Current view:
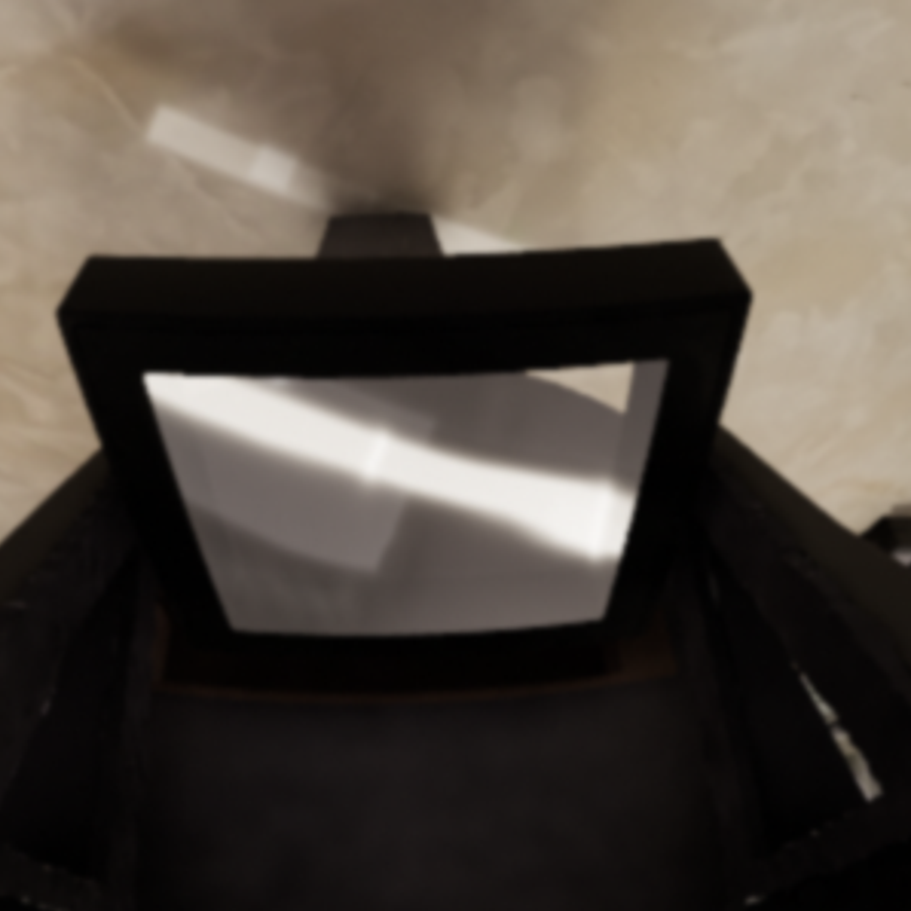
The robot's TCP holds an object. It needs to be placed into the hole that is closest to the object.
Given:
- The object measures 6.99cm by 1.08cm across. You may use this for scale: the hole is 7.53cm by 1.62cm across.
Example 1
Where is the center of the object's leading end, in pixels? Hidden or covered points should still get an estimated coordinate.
[417, 630]
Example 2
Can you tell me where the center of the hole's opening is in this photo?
[377, 648]
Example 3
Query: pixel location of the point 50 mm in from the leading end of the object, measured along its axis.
[407, 421]
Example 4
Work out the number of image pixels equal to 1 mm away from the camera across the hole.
5.4
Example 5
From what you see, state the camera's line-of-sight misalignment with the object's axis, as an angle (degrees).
29 degrees
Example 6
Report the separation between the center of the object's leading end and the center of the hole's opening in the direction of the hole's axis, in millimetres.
3 mm
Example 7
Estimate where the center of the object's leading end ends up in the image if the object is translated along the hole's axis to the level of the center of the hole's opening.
[418, 637]
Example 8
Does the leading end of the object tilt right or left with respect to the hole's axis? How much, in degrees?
left, 1 degree
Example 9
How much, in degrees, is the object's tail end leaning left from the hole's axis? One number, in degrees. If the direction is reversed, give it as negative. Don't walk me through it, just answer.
-1
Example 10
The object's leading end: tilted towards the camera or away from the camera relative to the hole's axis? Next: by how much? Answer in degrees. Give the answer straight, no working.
towards, 5 degrees
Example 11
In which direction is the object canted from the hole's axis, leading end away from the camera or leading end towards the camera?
towards
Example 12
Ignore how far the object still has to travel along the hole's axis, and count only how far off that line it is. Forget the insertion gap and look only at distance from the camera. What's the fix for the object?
Move it toward the camera.
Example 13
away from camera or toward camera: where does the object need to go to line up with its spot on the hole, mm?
toward camera, 1 mm
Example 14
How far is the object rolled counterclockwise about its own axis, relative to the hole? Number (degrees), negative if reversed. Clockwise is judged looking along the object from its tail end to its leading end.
0
